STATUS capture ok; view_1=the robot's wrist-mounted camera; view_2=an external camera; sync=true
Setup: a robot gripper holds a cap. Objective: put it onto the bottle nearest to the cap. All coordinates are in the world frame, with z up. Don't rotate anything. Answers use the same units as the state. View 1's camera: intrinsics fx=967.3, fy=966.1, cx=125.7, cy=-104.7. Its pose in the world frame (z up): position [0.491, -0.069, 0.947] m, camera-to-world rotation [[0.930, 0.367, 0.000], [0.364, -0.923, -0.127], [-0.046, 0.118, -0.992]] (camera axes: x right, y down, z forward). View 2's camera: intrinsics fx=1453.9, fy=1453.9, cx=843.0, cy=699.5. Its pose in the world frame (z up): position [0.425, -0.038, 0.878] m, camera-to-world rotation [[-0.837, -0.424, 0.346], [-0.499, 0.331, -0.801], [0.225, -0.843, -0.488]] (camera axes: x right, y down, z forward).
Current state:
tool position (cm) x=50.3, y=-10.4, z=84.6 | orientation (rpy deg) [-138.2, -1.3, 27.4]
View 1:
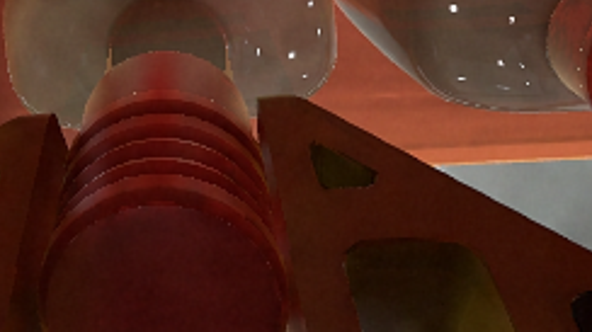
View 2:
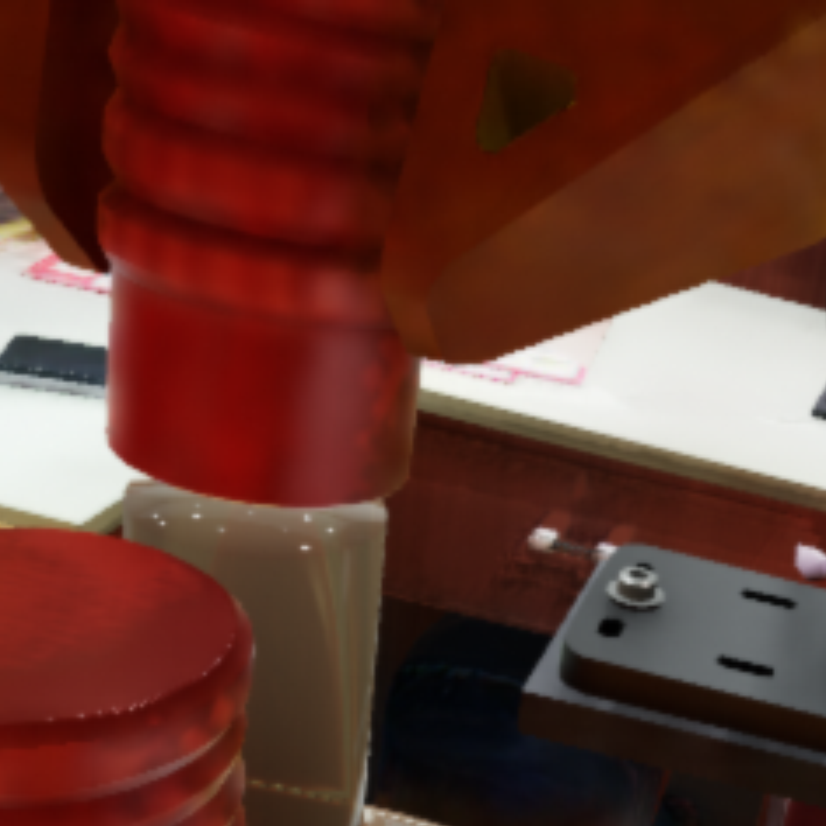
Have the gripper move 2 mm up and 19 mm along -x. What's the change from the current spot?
x=-1.9, y=0.0, z=0.2
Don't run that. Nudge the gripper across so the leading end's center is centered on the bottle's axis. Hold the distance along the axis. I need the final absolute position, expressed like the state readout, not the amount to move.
x=50.3, y=-10.4, z=84.6
